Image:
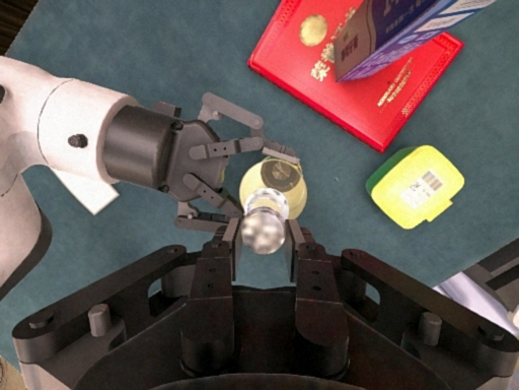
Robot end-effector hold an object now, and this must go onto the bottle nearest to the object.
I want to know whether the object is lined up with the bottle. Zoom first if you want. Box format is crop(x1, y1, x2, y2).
crop(230, 160, 340, 270)
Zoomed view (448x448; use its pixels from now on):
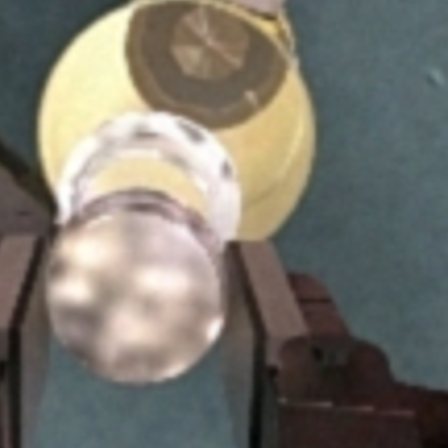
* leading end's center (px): [136, 275]
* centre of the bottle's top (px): [142, 221]
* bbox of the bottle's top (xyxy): [68, 148, 217, 291]
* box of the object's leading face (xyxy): [47, 187, 226, 362]
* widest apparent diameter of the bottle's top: 150 px
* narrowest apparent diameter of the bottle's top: 142 px
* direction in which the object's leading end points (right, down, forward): [0.02, -0.11, 0.99]
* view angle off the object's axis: 14°
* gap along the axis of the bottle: 9.7 mm
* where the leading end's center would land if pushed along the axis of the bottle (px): [143, 254]
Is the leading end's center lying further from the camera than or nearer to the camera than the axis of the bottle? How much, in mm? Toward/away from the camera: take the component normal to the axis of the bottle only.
further, 5.5 mm
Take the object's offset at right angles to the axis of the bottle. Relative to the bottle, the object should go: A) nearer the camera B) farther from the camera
A
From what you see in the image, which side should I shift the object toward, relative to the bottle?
The left
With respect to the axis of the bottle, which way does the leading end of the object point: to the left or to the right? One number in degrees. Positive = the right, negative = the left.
-4
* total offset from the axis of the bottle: 5.8 mm
